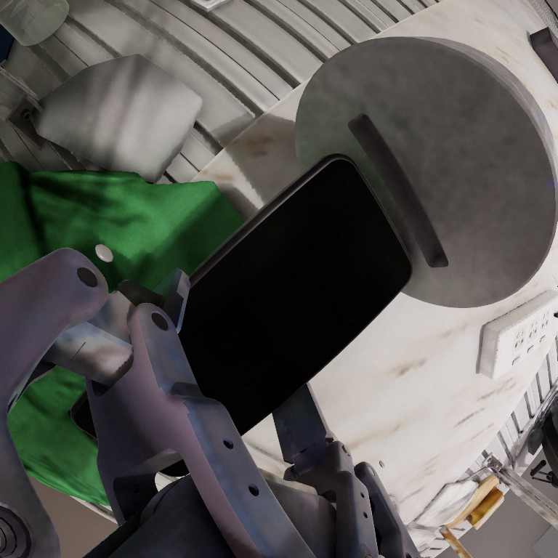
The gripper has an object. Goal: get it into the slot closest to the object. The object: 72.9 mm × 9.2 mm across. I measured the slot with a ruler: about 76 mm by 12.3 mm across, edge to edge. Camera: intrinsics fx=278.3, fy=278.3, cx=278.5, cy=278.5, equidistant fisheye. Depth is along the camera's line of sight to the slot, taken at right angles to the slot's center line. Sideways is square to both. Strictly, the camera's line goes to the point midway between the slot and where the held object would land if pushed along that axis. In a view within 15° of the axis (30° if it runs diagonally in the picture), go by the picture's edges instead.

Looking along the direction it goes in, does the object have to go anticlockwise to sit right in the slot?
Yes

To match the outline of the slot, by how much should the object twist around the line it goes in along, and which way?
Anticlockwise, 10°.

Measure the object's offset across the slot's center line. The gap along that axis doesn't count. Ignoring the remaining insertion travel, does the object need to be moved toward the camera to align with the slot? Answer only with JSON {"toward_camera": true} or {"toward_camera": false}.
{"toward_camera": true}

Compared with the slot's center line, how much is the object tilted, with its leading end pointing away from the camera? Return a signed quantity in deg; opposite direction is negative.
-18

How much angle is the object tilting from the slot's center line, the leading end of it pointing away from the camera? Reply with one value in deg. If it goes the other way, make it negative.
-18

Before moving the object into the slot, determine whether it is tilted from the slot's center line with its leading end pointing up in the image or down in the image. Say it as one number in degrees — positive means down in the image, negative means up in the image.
0

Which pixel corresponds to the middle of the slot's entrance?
(403, 195)

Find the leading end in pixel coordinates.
(383, 213)

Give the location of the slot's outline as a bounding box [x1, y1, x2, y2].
[345, 110, 450, 267]

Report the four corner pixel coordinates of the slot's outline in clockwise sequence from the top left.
(345, 124), (364, 110), (450, 266), (429, 267)

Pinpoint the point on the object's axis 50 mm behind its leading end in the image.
(302, 291)

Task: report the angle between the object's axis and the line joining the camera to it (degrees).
64°

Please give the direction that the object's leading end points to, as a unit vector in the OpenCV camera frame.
[0.73, -0.68, 0.03]

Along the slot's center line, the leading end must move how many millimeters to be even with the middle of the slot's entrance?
5 mm

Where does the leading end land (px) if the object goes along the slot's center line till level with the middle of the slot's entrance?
(389, 208)

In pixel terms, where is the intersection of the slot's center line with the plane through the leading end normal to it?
(398, 200)

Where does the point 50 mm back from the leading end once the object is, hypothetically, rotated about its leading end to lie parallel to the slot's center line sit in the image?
(308, 285)
